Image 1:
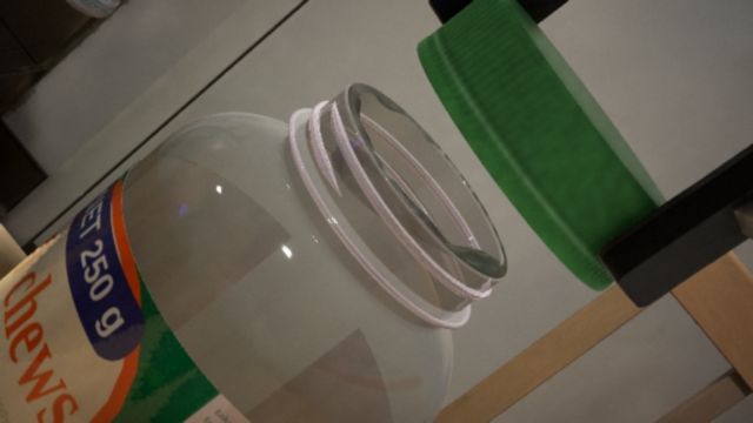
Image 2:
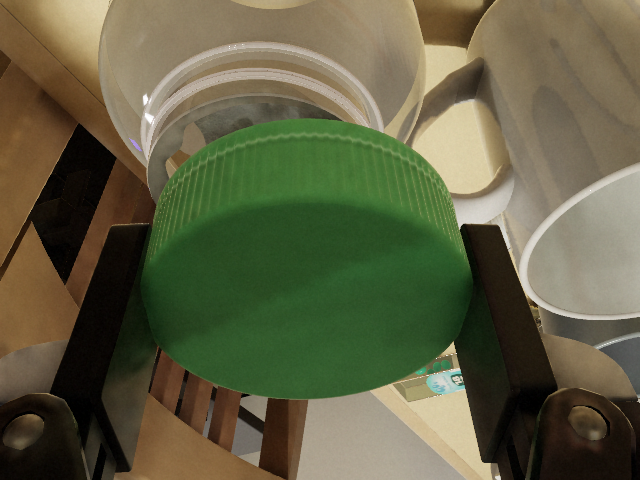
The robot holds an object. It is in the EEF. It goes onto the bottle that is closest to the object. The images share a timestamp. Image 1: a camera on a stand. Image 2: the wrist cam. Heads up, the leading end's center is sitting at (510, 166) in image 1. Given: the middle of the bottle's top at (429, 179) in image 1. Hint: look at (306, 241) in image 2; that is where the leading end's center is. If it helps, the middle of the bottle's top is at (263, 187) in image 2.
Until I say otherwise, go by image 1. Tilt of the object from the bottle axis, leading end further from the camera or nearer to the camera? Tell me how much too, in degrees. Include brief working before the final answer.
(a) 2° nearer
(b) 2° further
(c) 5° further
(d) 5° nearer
If it were straight, the object would be seen about 78° from end-on
It's seen about 83° from end-on
Its rear end leans 83 - 78 = 5° further from the camera, so its leading end points nearer to the camera
Answer: d
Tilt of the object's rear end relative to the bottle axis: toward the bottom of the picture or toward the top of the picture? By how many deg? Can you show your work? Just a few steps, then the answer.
Leading end at (510, 166)
10 mm back along its center line: (553, 135)
If it were straight, that would be at (551, 134)
The difference has a component of 1.5 px toward the bottom of the picture
At about 5.28 px/mm, that's 1.5 / 5.28 = 0.3 mm
Its rear end leans asin(0.3 / 10) = 2° that way, so its leading end points toward the top of the picture
Answer: 2° down
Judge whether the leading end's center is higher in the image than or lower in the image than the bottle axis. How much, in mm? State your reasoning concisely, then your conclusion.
Leading end at (510, 166), bottle at (429, 179)
Gap along the axis ≈ 15.1 mm
Pushed straight on, it lands at (450, 213)
Its miss has a component of 39.5 px toward the bottom of the picture
Scale that way ≈ 5.11 px/mm
Offset = 39.5 / 5.11 = 7.7 mm
Answer: 7.7 mm lower
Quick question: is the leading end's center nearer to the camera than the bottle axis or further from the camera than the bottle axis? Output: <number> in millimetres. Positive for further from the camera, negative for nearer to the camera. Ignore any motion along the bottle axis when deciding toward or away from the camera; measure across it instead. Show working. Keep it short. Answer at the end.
Image 1: leading end at (510, 166), bottle at (429, 179)
Image 2: leading end at (306, 241), bottle at (263, 187)
Let g be the gap along the axis, d the offset away from image 1's camera, and s the offset downward in image 1
s ≈ 7.7 mm
In image 1 it looks 13.6 mm out along the axis: 0.97 g + 0.25 d = 13.6
In image 2 it looks 10.3 mm out along the axis: 0.72 g - 0.6 d - 0.35 s = 10.3
Solving: g = 15.0 mm, d = -3.7 mm
Answer: -3.7
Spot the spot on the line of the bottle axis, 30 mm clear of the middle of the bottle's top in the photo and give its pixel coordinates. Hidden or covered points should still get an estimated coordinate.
(549, 84)
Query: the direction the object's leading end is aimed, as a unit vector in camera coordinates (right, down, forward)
[-0.78, 0.58, 0.22]
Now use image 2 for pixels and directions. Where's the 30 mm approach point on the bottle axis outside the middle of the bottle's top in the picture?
(261, 306)
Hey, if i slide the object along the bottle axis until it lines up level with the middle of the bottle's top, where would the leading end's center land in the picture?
(303, 186)
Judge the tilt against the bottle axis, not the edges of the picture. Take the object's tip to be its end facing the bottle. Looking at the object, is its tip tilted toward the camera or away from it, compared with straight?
away
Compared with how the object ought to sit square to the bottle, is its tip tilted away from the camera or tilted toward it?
Away from the camera
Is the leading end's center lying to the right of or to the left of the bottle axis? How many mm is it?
8.6 mm right
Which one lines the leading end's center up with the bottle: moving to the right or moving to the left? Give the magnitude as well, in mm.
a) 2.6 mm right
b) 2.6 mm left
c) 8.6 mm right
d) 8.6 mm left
d
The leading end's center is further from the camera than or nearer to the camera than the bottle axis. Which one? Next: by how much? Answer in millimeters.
0.4 mm nearer
